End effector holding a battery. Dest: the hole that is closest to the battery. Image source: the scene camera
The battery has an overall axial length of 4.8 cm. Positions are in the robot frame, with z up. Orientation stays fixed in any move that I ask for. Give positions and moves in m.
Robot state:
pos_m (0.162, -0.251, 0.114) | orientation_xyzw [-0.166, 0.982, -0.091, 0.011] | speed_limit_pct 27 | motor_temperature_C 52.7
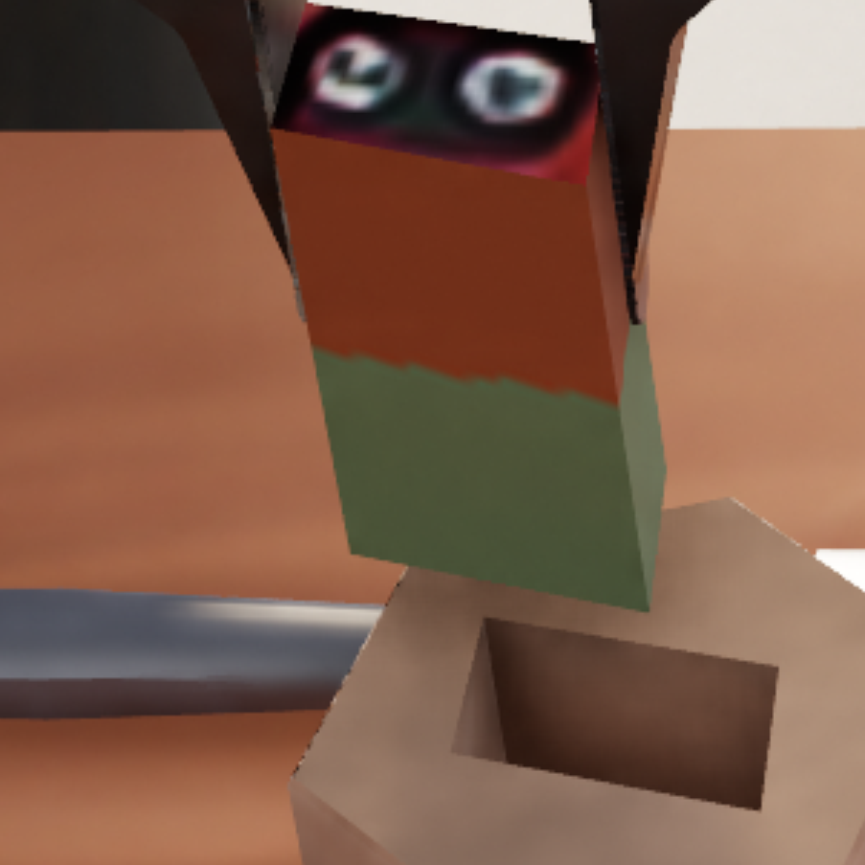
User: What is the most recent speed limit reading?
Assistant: 27%

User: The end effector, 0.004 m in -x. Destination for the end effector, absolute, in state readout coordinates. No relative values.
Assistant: (0.158, -0.251, 0.114)

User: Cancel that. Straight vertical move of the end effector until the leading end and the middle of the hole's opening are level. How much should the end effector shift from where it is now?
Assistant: (0.000, 0.000, -0.010)
